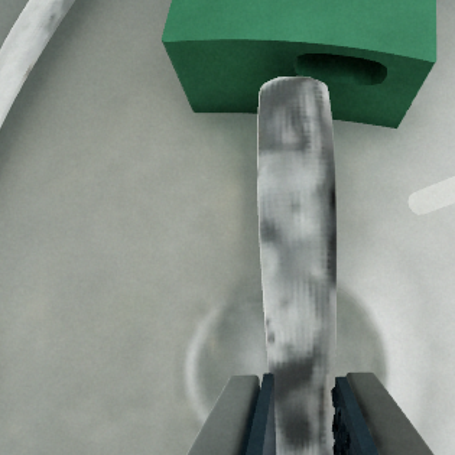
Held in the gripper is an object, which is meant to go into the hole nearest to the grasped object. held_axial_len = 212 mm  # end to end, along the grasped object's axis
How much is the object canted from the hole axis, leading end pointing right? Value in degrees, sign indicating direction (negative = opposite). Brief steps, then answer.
Leading end at (293, 81)
50 mm back along its center line: (299, 280)
If it were straight, that would be at (272, 282)
The difference has a component of 26.6 px right
At about 4.82 px/mm, that's 26.6 / 4.82 = 5.5 mm
Its back end leans asin(5.5 / 50) = 6° that way, so its leading end points left
Final answer: -6
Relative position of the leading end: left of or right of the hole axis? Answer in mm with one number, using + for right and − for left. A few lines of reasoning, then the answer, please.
Leading end at (293, 81), hole at (340, 69)
Gap along the axis ≈ 3.1 mm
Pushed straight in, it lands at (295, 70)
Its miss has a component of 45.1 px left
Scale that way ≈ 4.43 px/mm
Offset = 45.1 / 4.43 = 10.2 mm
Final answer: -10.2
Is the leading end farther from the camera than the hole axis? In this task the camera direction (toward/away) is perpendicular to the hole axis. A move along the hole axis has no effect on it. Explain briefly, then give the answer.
Leading end at (293, 81), hole at (340, 69)
Gap along the axis ≈ 3.1 mm
Pushed straight in, it lands at (295, 70)
Its miss has a component of 5.6 px farther from the camera
Scale that way ≈ 2.18 px/mm
Offset = 5.6 / 2.18 = 2.6 mm
Final answer: yes
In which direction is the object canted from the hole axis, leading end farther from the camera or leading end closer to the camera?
farther
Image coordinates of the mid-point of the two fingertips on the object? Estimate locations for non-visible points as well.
(303, 418)
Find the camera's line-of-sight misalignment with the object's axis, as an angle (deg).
54°
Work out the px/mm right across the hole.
4.5
